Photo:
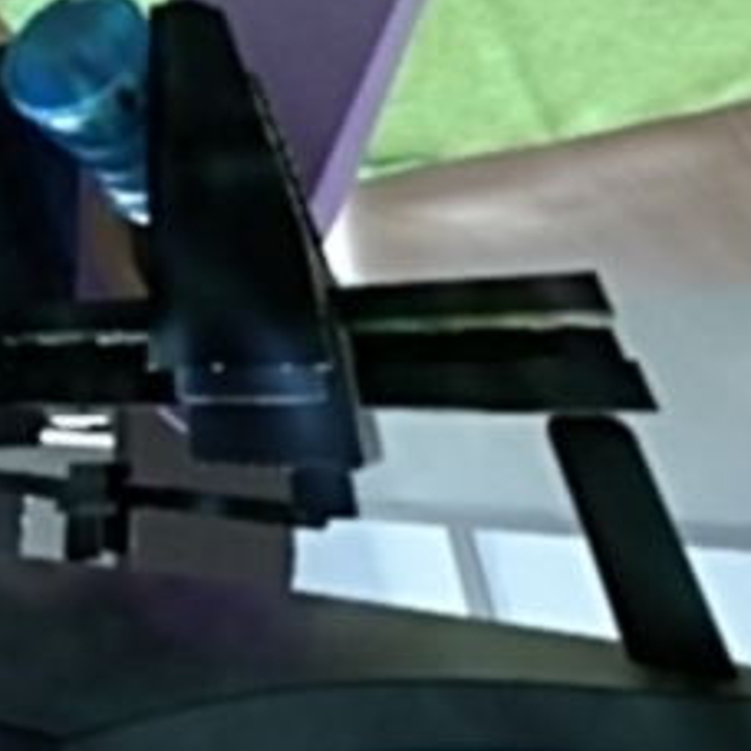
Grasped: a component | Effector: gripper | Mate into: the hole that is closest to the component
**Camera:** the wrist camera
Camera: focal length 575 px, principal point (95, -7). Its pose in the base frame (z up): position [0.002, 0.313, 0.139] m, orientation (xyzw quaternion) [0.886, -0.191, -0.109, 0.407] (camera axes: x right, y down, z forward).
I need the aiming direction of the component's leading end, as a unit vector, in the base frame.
[0.00, -1.00, 0.07]

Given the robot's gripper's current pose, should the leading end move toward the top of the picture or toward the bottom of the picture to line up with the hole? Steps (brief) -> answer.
Leading end at (158, 159), hole at (171, 214)
Gap along the axis ≈ 10.4 mm
Pushed straight in, it lands at (177, 181)
Its miss has a component of 32.3 px toward the top of the picture
Scale that way ≈ 5.26 px/mm
Offset = 32.3 / 5.26 = 6.1 mm
Answer: down

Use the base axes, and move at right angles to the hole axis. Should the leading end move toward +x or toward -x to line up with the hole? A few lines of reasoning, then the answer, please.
Move to the right ≈ -1.8 mm, along [1.00, 0.00, -0.04]
Move toward the bottom of the picture ≈ 6.1 mm, along [0.04, 0.00, 1.00]
x: -1.8 × 1.0 + 6.1 × 0.04 = -1.6 mm
Answer: -x

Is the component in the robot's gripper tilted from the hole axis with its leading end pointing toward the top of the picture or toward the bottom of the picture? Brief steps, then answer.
Leading end at (158, 159)
30 mm back along its center line: (85, 64)
If it were straight, that would be at (84, 76)
The difference has a component of 12.1 px toward the top of the picture
At about 5.81 px/mm, that's 12.1 / 5.81 = 2.1 mm
Its back end leans asin(2.1 / 30) = 4° that way, so its leading end points toward the bottom of the picture
Answer: down

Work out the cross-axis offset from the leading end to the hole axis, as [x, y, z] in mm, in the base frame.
[-1.6, 0.0, 6.2]

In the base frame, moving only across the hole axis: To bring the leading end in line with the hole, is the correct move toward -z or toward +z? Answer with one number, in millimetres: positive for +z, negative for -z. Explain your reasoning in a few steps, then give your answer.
Move to the right ≈ -1.8 mm, along [1.00, 0.00, -0.04]
Move toward the bottom of the picture ≈ 6.1 mm, along [0.04, 0.00, 1.00]
z: -1.8 × -0.04 + 6.1 × 1.0 = 6.2 mm
Answer: 6.2

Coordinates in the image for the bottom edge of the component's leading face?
(161, 221)

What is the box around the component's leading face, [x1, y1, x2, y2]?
[102, 105, 219, 221]

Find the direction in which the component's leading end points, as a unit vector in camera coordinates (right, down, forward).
[0.42, 0.65, 0.63]

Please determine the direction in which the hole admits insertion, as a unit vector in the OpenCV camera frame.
[0.43, 0.59, 0.68]
